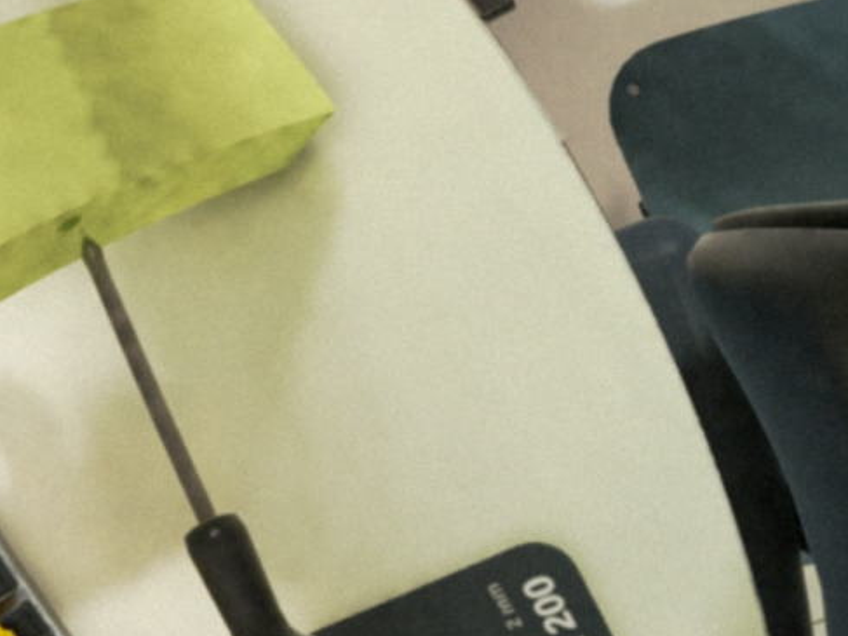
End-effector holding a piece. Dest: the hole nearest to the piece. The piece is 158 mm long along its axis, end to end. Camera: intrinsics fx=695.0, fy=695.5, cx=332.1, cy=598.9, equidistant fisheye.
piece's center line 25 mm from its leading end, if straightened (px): (148, 324)
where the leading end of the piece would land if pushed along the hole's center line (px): (76, 219)
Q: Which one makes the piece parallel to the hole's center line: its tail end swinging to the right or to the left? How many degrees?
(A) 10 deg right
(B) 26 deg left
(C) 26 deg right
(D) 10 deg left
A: A
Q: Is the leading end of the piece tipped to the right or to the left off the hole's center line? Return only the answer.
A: right
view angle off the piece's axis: 61 deg
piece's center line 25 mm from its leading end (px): (125, 332)
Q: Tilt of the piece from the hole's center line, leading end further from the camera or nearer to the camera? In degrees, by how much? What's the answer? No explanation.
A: 8 deg further
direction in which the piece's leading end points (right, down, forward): [-0.41, -0.90, -0.14]
